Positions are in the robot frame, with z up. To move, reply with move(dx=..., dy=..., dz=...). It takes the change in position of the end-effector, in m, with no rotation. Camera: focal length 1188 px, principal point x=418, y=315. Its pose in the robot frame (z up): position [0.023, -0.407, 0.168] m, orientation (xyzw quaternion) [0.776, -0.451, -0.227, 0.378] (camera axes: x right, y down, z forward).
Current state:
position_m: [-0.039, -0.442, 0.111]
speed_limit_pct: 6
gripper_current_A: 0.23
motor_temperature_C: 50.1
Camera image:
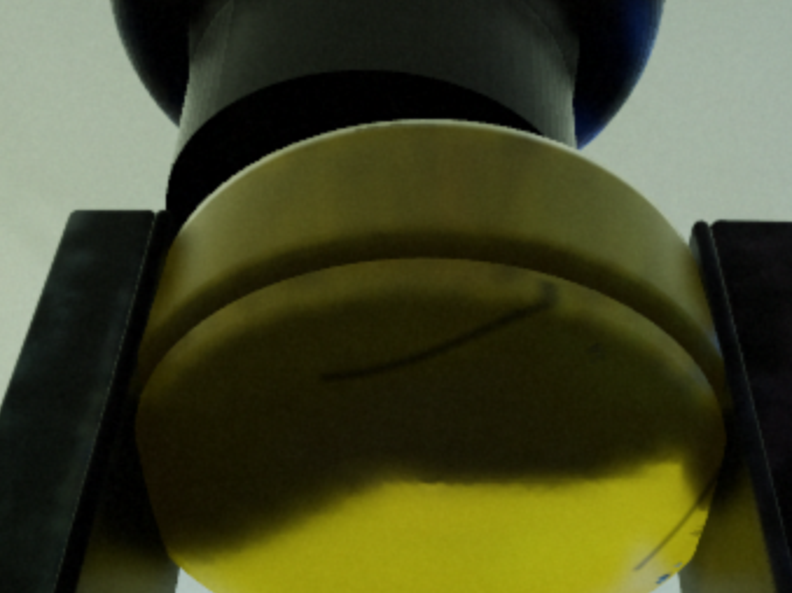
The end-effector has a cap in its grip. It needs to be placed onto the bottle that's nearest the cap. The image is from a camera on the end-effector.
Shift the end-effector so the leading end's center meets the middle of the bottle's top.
move(dx=0.000, dy=0.005, dz=-0.009)

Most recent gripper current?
0.23 A

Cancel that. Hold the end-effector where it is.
move(dx=0.000, dy=0.000, dz=0.000)
